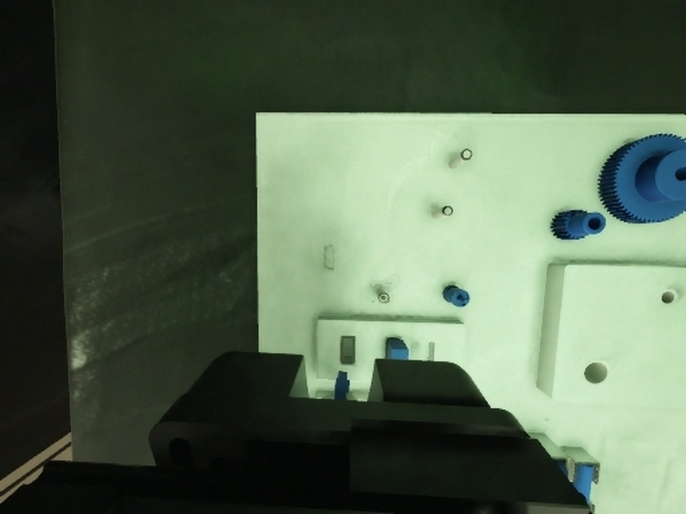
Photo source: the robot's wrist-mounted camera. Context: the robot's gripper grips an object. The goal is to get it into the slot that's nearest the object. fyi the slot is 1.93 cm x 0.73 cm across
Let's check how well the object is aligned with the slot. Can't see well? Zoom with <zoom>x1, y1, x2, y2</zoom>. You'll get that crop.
<zoom>290, 300, 430, 440</zoom>
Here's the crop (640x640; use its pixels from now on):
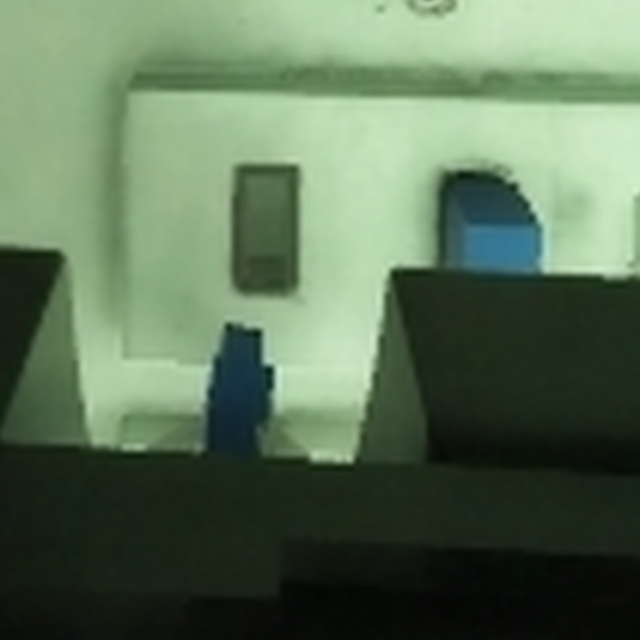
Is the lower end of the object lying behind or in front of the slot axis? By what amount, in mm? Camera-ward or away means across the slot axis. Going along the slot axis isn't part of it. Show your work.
Leading end at [233, 378], slot at [265, 230]
Gap along the axis ≈ 14.5 mm
Pushed straight in, it lands at [236, 322]
Its miss has a component of 93.9 px away from the viewer
Scale that way ≈ 5.47 px/mm
Offset = 93.9 / 5.47 = 17.2 mm
Answer: 17.2 mm behind
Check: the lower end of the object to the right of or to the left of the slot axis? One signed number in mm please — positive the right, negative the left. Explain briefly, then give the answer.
Leading end at [233, 378], slot at [265, 230]
Gap along the axis ≈ 14.5 mm
Pushed straight in, it lands at [236, 322]
Its miss has a component of 25.6 px to the left
Scale that way ≈ 5.7 px/mm
Offset = 25.6 / 5.7 = 4.5 mm
Answer: -4.5
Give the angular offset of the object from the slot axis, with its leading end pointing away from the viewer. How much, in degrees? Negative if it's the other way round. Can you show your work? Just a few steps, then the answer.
Leading end at [233, 378]
10 mm back along its center line: [231, 424]
If it were straight, that would be at [231, 423]
The difference has a component of 1.3 px away from the viewer
At about 6.3 px/mm, that's 1.3 / 6.3 = 0.2 mm
Its tail end leans asin(0.2 / 10) = 1° that way, so its leading end points toward the viewer
Answer: -1
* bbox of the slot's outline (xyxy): [243, 175, 288, 283]
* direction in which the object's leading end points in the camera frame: [0.02, -0.09, 1.00]
